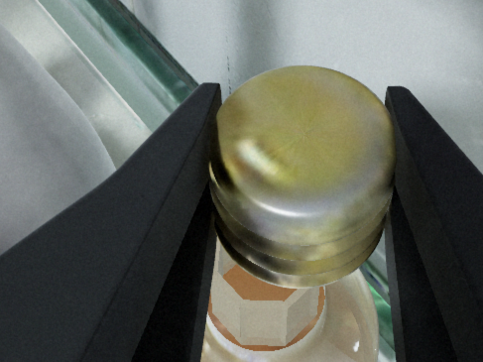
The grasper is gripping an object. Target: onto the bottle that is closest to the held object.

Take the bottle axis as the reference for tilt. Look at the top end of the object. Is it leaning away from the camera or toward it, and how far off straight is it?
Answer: Toward the camera, 4 degrees

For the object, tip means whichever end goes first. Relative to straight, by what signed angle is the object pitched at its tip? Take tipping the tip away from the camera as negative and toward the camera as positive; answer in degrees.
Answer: -4°

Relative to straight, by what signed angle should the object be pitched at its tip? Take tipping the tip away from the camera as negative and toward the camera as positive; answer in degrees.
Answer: +4°

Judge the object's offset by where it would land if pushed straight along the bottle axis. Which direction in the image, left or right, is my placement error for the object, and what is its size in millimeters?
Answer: Right, 5.1 mm

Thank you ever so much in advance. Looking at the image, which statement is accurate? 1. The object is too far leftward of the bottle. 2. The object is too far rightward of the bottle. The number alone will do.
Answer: 2

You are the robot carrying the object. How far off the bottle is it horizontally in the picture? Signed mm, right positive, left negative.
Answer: +5.1 mm

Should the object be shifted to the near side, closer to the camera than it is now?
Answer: No

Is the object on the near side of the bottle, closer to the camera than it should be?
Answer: Yes

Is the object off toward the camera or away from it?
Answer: toward
